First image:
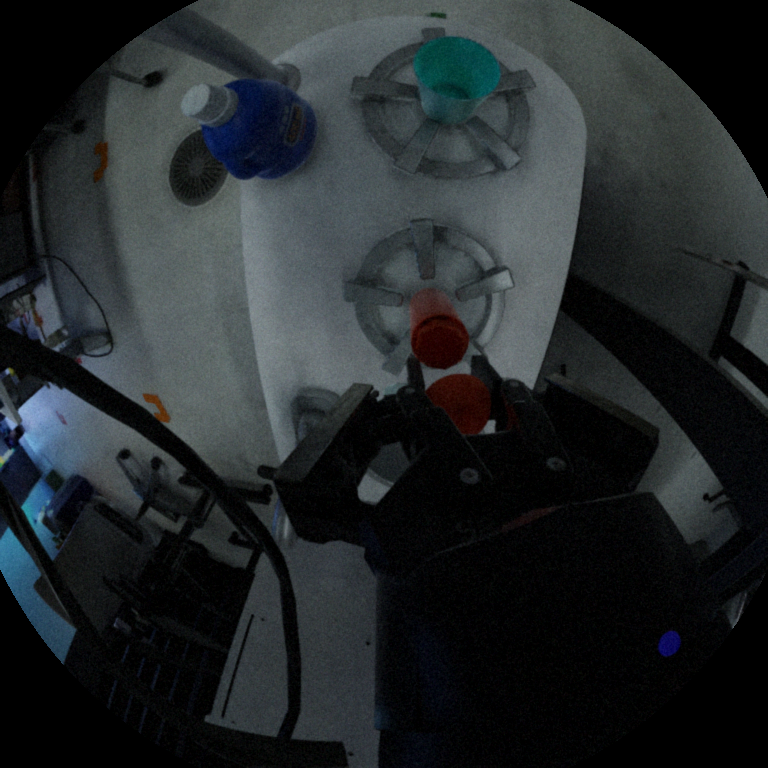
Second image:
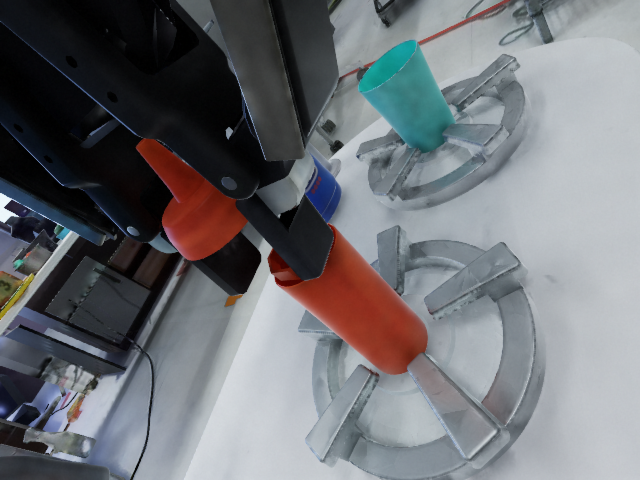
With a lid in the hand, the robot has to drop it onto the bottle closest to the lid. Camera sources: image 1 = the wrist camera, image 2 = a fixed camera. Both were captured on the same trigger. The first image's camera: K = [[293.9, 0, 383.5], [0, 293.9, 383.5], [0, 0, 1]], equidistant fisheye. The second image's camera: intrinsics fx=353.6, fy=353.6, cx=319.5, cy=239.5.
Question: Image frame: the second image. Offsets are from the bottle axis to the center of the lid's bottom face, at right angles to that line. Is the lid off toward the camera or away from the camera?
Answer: toward the camera

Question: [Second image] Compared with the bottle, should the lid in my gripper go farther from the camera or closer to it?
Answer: It should go farther from the camera.

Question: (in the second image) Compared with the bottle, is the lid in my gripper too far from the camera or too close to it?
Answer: It's too close to the camera.

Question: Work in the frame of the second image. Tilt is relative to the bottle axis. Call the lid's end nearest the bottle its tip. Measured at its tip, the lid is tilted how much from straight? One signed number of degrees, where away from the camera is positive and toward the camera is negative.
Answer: +5°

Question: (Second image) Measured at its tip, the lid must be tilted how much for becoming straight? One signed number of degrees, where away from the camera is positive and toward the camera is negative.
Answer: -5°

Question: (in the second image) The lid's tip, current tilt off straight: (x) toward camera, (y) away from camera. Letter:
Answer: y

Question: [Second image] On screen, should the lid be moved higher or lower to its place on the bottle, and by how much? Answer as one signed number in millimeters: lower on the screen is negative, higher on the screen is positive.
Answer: +8 mm

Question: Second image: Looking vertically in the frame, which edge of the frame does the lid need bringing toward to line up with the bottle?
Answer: The top edge

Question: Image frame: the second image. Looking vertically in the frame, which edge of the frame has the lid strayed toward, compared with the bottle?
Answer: The bottom edge

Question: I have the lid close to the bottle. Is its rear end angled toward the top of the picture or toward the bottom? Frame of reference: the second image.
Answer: Top
